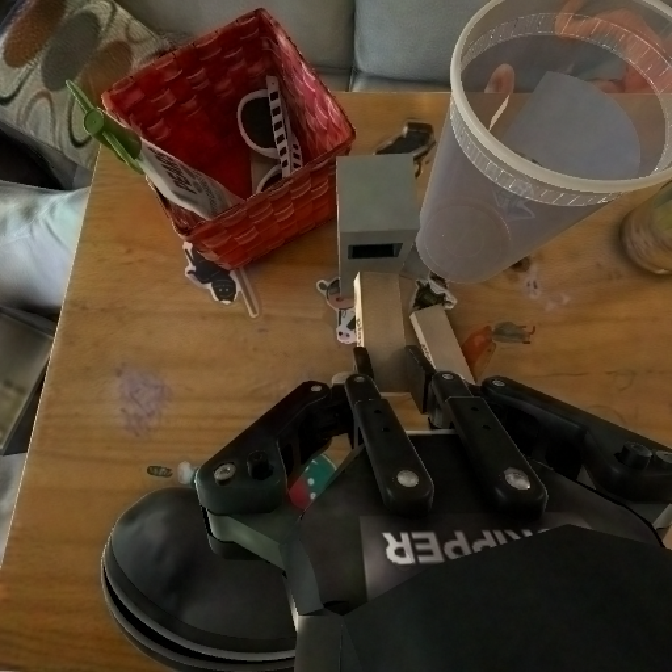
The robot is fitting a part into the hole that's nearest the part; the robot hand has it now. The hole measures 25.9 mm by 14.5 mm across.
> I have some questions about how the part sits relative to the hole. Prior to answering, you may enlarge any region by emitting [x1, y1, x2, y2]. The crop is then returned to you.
[250, 180, 480, 410]
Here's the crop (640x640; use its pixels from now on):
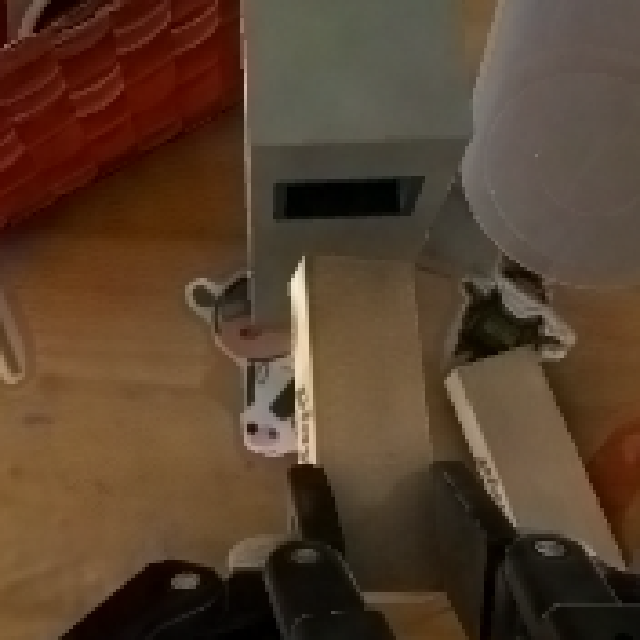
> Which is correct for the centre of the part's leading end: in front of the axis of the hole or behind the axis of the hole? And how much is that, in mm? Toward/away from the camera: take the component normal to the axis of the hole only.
15.4 mm behind
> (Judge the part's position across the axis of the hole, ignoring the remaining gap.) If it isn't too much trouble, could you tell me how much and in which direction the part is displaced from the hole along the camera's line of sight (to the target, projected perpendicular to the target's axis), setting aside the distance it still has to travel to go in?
15.4 mm away from the camera
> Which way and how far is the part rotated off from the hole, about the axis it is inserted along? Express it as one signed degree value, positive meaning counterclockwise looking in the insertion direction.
-12°
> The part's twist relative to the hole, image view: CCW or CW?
CW
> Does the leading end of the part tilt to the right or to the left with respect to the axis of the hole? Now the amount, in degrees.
0°
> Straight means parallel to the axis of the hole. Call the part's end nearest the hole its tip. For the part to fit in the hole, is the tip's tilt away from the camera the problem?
Yes
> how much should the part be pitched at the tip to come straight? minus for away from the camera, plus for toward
+8°
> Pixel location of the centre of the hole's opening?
(345, 199)
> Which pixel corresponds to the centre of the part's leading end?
(349, 272)
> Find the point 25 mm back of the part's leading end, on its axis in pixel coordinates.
(356, 372)
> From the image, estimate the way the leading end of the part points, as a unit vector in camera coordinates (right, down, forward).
[-0.02, -0.94, 0.34]
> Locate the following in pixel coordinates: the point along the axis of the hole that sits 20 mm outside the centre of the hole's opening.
(351, 287)
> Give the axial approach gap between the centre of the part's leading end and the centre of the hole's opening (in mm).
10.2
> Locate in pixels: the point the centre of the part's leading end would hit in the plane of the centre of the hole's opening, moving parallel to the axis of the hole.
(346, 231)
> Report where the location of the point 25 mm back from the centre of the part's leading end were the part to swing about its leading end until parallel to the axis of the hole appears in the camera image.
(356, 377)
